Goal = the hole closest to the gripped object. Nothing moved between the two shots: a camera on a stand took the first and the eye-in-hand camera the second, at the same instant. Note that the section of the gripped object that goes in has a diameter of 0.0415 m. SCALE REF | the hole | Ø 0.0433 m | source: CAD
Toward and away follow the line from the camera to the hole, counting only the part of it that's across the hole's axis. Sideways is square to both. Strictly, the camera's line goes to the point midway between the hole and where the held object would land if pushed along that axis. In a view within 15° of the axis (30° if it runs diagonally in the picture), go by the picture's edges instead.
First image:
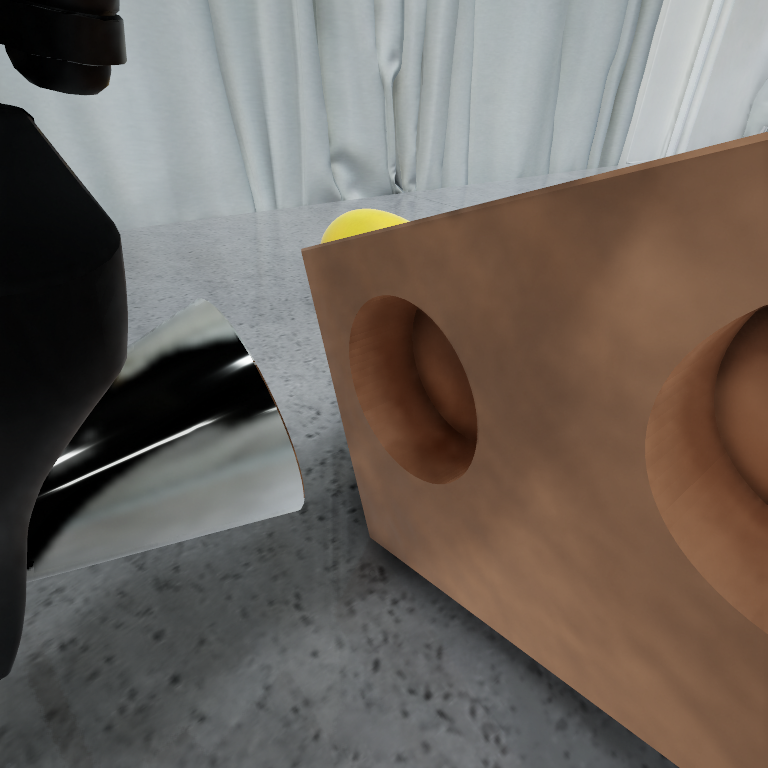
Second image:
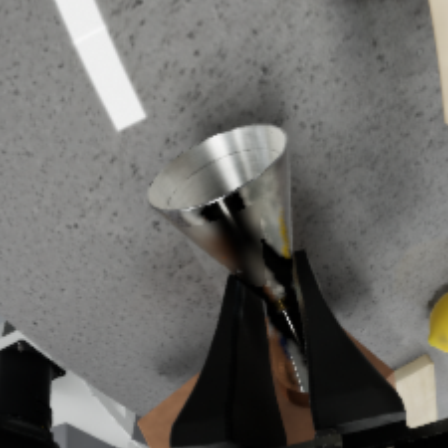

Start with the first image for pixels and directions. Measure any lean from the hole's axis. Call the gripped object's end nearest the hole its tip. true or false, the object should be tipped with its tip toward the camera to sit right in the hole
false
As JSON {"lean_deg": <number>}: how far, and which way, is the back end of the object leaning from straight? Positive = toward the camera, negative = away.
{"lean_deg": -3}
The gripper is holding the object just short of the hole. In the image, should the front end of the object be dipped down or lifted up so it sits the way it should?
down
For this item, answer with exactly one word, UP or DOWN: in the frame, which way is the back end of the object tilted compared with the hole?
DOWN
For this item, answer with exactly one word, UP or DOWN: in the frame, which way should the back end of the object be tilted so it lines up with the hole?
UP
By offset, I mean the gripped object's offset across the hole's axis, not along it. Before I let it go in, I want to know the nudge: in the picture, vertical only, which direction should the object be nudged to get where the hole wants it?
Down
